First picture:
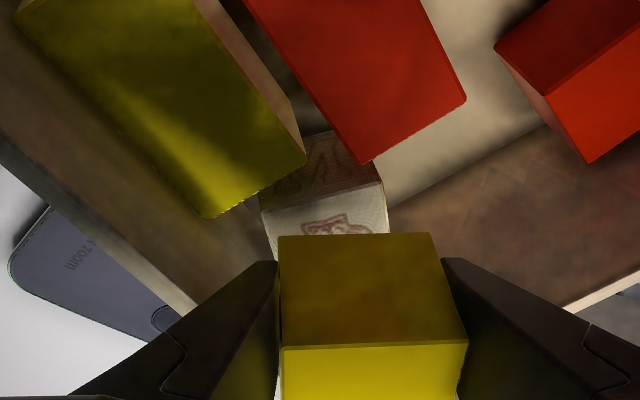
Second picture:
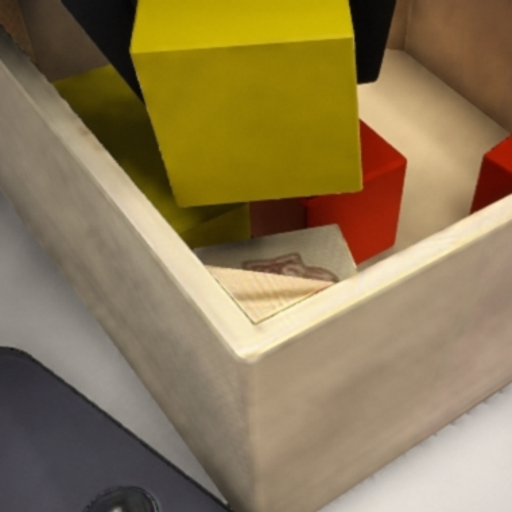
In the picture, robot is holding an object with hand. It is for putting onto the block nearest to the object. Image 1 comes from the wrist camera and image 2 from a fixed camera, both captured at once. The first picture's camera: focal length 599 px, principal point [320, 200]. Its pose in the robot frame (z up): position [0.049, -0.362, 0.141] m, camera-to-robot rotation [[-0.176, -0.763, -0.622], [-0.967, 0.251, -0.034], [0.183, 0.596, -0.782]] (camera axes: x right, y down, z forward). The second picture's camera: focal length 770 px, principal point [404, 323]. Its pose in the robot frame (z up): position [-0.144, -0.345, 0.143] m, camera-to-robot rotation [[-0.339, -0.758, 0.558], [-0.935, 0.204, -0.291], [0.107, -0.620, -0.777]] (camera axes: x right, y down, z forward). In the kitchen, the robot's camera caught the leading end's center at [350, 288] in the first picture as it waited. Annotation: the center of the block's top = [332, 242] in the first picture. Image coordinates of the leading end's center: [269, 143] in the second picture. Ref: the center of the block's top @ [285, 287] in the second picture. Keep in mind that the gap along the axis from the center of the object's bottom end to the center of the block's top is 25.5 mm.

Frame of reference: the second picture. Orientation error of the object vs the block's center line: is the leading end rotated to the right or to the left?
right
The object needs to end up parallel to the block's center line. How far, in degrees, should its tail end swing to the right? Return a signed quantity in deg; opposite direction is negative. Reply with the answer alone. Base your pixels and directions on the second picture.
6
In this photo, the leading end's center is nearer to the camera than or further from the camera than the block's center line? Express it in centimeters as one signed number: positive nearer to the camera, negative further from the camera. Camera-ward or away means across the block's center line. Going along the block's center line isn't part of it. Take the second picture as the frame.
-0.99
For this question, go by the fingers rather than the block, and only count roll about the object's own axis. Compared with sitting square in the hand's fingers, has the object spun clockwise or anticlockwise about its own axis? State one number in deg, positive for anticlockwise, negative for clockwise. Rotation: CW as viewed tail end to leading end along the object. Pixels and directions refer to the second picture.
-2
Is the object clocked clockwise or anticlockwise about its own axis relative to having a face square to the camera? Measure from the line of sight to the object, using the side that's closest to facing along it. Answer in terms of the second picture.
clockwise
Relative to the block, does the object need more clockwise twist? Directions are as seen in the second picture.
No.
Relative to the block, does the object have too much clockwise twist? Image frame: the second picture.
Yes.
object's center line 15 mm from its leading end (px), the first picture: [359, 346]
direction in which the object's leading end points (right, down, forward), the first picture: [-0.08, -0.58, 0.81]
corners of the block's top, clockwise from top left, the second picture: [189, 246], [338, 220], [385, 330], [221, 366]
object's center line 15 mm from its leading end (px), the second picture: [255, 64]
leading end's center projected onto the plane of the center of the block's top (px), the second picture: [272, 249]
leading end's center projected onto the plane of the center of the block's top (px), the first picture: [325, 211]
